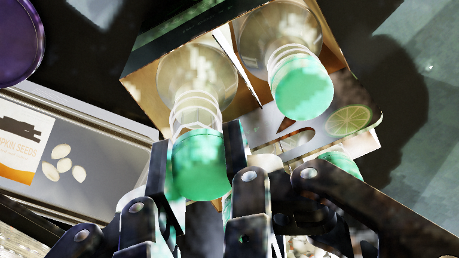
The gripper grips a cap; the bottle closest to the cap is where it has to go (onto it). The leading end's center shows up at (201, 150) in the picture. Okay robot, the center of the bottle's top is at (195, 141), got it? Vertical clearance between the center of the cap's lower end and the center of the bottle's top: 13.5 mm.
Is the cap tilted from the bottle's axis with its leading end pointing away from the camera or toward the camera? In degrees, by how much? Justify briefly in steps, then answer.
Leading end at (201, 150)
10 mm back along its center line: (203, 167)
If it were straight, that would be at (201, 164)
The difference has a component of 4.3 px away from the camera
At about 2.05 px/mm, that's 4.3 / 2.05 = 2.1 mm
Its rear end leans asin(2.1 / 10) = 12° that way, so its leading end points toward the camera
So: toward, 12°

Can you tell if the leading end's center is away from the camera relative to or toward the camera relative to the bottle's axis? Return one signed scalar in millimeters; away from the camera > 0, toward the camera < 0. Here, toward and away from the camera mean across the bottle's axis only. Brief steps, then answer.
Leading end at (201, 150), bottle at (195, 141)
Gap along the axis ≈ 13.5 mm
Pushed straight on, it lands at (202, 133)
Its miss has a component of 8.0 px toward the camera
Scale that way ≈ 1.9 px/mm
Offset = 8.0 / 1.9 = 4.2 mm
So: -4.2

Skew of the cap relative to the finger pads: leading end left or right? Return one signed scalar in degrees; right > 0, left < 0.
0

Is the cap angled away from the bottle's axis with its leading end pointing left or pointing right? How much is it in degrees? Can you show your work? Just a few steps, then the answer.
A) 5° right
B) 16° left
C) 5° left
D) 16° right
Leading end at (201, 150)
10 mm back along its center line: (203, 167)
If it were straight, that would be at (201, 164)
The difference has a component of 2.2 px right
At about 2.51 px/mm, that's 2.2 / 2.51 = 0.9 mm
Its rear end leans asin(0.9 / 10) = 5° that way, so its leading end points left
So: C
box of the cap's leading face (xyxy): [171, 128, 231, 170]
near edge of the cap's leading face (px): (203, 128)
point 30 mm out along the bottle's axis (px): (193, 182)
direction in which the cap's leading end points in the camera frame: [-0.12, -0.67, 0.73]
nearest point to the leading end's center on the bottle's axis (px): (194, 158)
